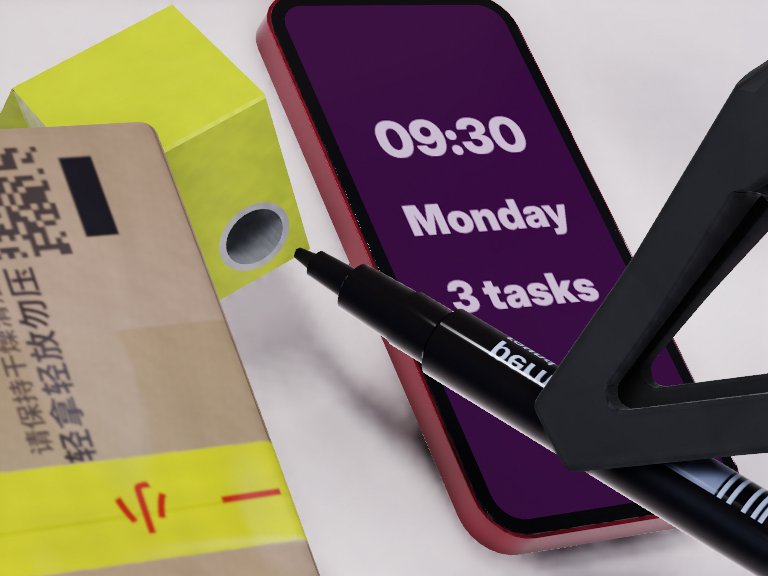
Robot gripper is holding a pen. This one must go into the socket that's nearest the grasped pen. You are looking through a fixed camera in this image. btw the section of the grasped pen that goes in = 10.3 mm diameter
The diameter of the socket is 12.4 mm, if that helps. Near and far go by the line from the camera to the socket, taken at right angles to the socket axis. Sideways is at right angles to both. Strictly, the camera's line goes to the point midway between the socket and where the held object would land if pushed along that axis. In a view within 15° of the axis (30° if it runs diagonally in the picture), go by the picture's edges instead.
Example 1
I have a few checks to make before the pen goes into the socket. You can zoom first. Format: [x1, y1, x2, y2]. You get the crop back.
[210, 50, 510, 350]
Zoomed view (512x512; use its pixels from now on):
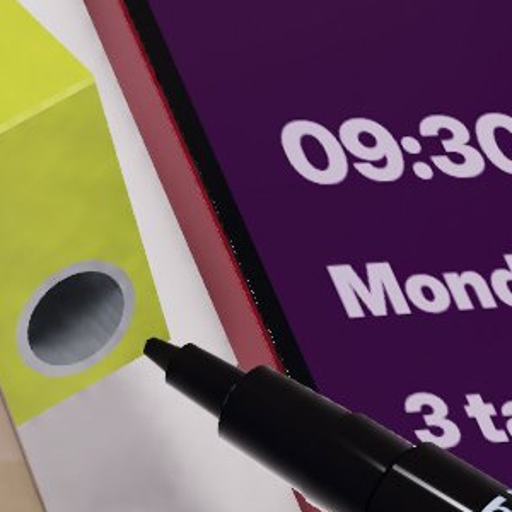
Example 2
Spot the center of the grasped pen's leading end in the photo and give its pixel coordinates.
[143, 342]
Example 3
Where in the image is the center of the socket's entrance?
[76, 318]
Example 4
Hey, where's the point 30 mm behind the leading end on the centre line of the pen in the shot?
[350, 467]
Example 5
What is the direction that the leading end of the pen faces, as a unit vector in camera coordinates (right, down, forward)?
[-0.79, -0.47, 0.40]
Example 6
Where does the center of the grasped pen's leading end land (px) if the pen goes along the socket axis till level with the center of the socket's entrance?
[134, 333]
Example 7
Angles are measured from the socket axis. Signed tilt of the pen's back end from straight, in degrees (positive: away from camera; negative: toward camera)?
+18°
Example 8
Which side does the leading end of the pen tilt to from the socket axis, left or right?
left
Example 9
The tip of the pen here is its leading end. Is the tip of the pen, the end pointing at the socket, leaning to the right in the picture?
No
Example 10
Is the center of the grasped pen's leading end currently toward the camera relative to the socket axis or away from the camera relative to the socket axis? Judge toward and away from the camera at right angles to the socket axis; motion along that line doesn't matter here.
away
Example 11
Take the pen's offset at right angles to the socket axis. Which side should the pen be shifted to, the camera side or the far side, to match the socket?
The camera side, 8.1 mm.
